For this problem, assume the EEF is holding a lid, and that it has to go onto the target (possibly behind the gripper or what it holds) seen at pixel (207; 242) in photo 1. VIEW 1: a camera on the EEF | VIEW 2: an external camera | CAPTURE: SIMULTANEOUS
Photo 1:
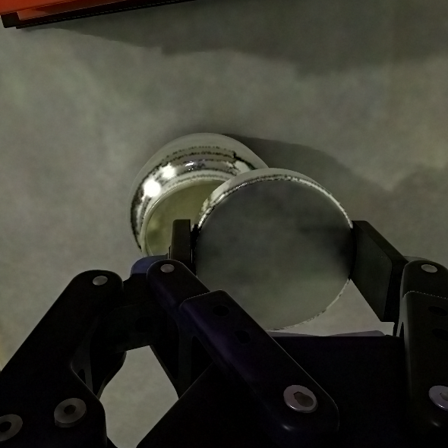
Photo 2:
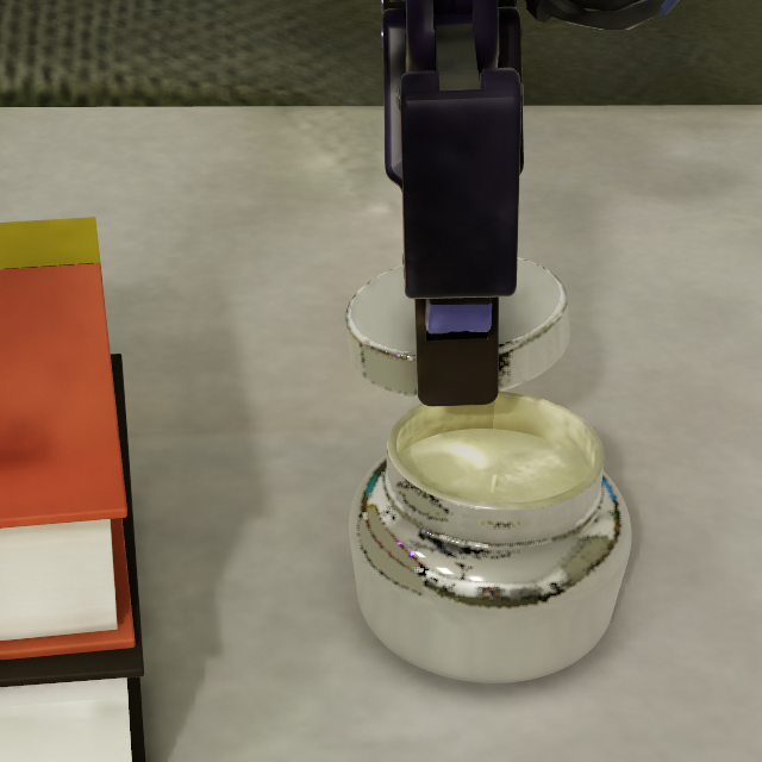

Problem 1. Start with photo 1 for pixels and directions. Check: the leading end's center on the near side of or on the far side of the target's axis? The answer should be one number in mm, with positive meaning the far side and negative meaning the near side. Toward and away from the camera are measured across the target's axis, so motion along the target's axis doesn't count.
-5.1
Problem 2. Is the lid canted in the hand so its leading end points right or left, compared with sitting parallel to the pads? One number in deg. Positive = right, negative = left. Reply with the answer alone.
-0.2
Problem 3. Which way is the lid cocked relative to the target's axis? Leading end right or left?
left
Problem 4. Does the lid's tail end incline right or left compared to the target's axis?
right
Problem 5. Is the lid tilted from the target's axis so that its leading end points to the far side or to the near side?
far side
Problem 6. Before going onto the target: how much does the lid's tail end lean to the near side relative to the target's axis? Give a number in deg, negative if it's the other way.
+8.2
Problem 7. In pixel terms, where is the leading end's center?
(267, 244)
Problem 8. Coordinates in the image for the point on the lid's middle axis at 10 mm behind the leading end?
(272, 254)
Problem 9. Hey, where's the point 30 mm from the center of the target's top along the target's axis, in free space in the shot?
(209, 280)
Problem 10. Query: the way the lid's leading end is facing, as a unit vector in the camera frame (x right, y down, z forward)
[-0.02, -0.24, 0.97]
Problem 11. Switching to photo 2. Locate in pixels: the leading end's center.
(459, 341)
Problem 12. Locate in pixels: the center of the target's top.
(495, 444)
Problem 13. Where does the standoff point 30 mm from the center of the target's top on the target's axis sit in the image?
(502, 352)
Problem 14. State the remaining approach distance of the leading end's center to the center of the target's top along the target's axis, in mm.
19.6 mm
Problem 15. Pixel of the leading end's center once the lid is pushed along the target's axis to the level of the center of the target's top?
(456, 400)
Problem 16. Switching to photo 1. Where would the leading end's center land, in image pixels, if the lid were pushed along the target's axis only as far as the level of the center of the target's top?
(260, 222)
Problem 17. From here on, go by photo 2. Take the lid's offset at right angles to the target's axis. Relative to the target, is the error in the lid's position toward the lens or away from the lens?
Away from the lens
